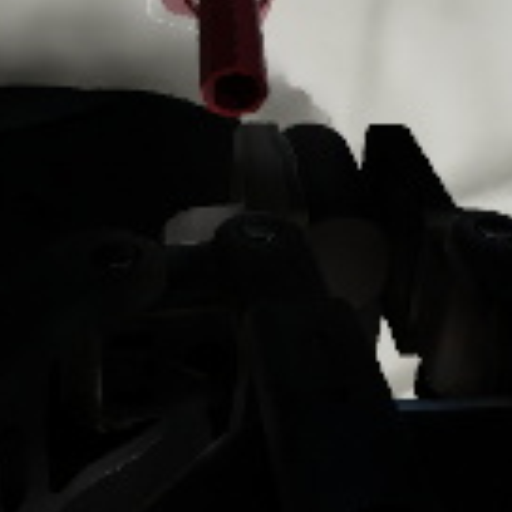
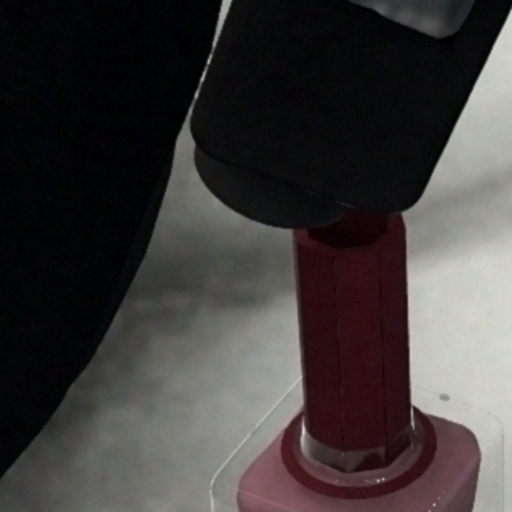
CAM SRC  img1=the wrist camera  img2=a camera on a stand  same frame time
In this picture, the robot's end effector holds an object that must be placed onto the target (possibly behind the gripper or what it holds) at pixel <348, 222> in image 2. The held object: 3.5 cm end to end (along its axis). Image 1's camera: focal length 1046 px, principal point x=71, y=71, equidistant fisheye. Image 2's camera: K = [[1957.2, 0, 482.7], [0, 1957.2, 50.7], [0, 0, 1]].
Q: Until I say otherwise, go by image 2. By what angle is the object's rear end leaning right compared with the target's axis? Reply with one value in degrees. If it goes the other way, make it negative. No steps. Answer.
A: 19
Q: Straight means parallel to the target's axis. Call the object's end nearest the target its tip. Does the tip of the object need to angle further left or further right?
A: Further right
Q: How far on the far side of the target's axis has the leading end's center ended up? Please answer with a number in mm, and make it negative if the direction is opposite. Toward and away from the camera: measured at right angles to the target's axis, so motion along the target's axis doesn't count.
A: -10.6
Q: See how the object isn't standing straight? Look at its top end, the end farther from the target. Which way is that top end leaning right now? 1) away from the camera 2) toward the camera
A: 2
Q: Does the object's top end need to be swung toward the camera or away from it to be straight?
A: The top end needs to be swung away from the camera.
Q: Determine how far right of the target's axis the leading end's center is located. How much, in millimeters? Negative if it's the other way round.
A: -7.3
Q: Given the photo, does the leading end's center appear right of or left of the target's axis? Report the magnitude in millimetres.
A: left, 7.3 mm
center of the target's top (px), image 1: x=235, y=92
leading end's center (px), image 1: x=305, y=165
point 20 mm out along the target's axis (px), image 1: x=240, y=171
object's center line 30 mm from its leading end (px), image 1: x=334, y=250
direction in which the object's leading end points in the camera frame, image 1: [0.06, -0.34, 0.94]
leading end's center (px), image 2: x=275, y=172
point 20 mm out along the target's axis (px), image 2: x=340, y=65
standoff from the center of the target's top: 14.4 mm
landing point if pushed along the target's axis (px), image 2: x=283, y=287
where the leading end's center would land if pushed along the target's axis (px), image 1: x=298, y=110
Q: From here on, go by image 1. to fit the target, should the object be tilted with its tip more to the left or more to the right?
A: right
